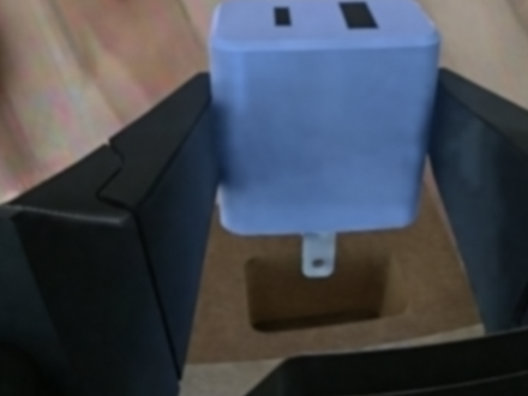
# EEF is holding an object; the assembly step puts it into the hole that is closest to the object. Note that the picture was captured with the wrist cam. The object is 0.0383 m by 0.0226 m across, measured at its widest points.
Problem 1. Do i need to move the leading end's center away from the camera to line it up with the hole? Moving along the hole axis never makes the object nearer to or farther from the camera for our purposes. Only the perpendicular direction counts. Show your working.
Leading end at [315, 253], hole at [324, 286]
Gap along the axis ≈ 20.9 mm
Pushed straight in, it lands at [312, 303]
Its miss has a component of 18.2 px toward the camera
Scale that way ≈ 3.2 px/mm
Offset = 18.2 / 3.2 = 5.7 mm
Answer: Yes

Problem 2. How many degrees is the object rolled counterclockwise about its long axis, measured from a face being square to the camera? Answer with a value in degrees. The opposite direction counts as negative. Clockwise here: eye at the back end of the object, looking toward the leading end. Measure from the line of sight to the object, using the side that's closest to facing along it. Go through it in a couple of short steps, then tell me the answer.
Across its leading end, its midline runs from [301, 254] to [328, 252]
Square to the camera, that would run from [301, 252] to [328, 253]
So it's rolled about 6° counterclockwise
Answer: +6

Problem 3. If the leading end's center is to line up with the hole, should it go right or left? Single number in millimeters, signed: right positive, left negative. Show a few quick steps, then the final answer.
Leading end at [315, 253], hole at [324, 286]
Gap along the axis ≈ 20.9 mm
Pushed straight in, it lands at [312, 303]
Its miss has a component of 10.7 px left
Scale that way ≈ 4.05 px/mm
Offset = 10.7 / 4.05 = 2.6 mm
Answer: +2.6

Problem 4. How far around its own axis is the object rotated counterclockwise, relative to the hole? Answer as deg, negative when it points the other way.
-4

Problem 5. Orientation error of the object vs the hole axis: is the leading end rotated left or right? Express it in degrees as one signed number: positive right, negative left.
0

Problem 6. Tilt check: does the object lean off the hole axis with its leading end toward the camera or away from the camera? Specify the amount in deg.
Toward, 7°

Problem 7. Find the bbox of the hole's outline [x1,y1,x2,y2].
[241, 240, 414, 334]

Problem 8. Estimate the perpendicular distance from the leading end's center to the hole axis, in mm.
6.3 mm
